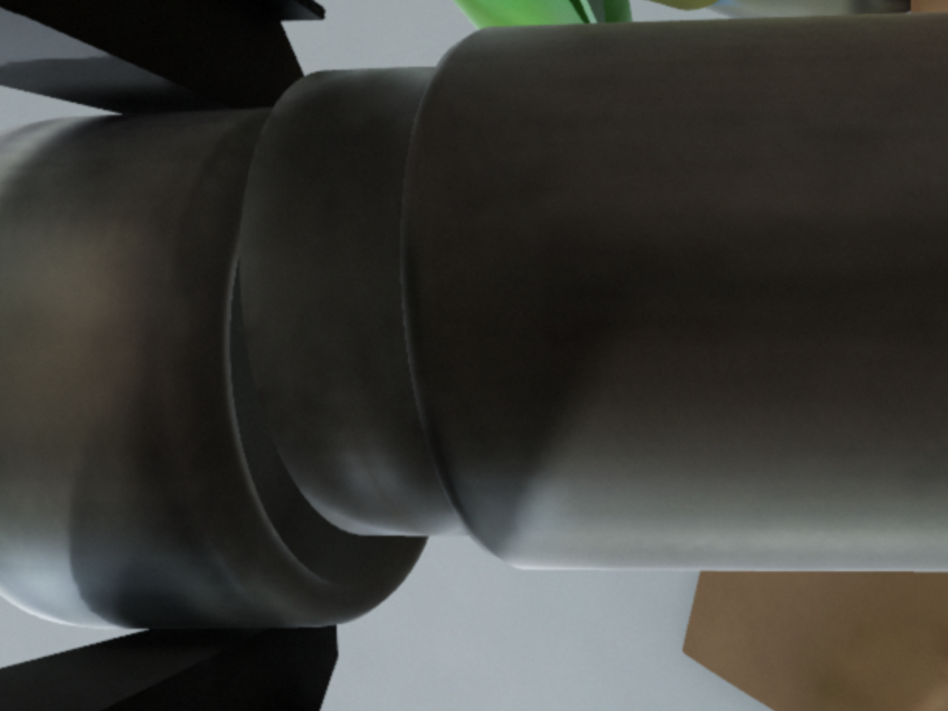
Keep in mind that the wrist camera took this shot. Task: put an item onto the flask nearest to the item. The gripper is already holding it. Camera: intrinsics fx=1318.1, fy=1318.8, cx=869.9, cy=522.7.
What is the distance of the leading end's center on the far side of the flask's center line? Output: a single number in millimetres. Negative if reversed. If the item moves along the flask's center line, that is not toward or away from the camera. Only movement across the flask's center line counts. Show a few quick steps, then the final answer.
Leading end at [354, 371], flask at [362, 309]
Gap along the axis ≈ 2.8 mm
Pushed straight on, it lands at [376, 370]
Its miss has a component of 9.9 px further from the camera
Scale that way ≈ 3.85 px/mm
Offset = 9.9 / 3.85 = 2.6 mm
=> 2.6
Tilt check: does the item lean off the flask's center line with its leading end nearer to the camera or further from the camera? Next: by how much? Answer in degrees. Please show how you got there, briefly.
Leading end at [354, 371]
30 mm back along its center line: [123, 375]
If it were straight, that would be at [122, 375]
The difference has a component of 0.7 px further from the camera
At about 5.22 px/mm, that's 0.7 / 5.22 = 0.1 mm
Its back end leans asin(0.1 / 30) = 0° that way
=> 0 deg
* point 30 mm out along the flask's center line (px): [124, 314]
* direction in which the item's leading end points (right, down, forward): [1.00, -0.01, -0.10]
